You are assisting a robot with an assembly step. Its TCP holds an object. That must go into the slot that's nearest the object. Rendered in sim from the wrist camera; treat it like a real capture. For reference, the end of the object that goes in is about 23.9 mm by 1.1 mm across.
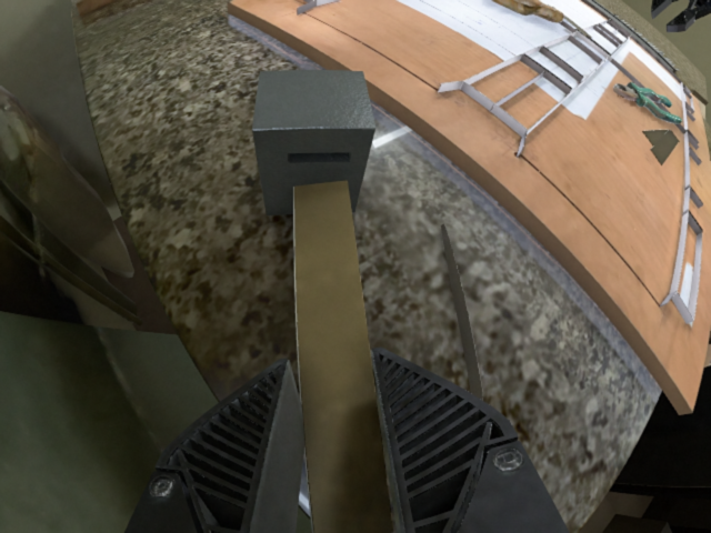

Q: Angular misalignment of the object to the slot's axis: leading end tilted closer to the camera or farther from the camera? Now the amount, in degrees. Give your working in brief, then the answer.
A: If it were straight, the object would be seen about 53° from end-on
It's seen about 45° from end-on
Its rear end leans 53 - 45 = 8° closer to the camera, so its leading end points farther from the camera
So: Farther, 8 degrees

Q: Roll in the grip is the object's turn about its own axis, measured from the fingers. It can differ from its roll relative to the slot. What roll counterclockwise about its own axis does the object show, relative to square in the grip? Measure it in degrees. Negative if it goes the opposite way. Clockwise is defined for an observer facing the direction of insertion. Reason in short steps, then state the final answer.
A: Across its leading end, its midline runs from (294, 186) to (347, 181)
Square in the fingers, that would run from (294, 187) to (346, 180)
So it's rolled about 2° clockwise
So: -2

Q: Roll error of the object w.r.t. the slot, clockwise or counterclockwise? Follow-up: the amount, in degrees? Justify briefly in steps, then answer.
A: Across its leading end, its midline runs from (294, 186) to (347, 181)
Matched to the slot, that would run from (293, 184) to (346, 183)
So it's rolled about 8° counterclockwise
So: Counterclockwise, 8 degrees

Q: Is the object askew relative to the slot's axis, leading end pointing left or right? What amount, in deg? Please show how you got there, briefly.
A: Leading end at (320, 183)
50 mm back along its center line: (327, 285)
If it were straight, that would be at (328, 293)
The difference has a component of 0.5 px left
At about 2.76 px/mm, that's 0.5 / 2.76 = 0.2 mm
Its rear end leans asin(0.2 / 50) = 0° that way
So: 0 degrees

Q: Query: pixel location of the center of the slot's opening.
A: (319, 157)

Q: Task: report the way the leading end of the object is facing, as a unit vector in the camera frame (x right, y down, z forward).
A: [-0.11, -0.86, 0.50]

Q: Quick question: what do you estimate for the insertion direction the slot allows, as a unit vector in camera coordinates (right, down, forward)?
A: [-0.11, -0.92, 0.38]

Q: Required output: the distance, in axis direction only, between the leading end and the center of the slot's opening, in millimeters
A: 15.1 mm

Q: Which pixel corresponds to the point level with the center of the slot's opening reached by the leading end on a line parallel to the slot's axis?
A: (318, 158)

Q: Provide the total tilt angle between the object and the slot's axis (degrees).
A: 8 degrees
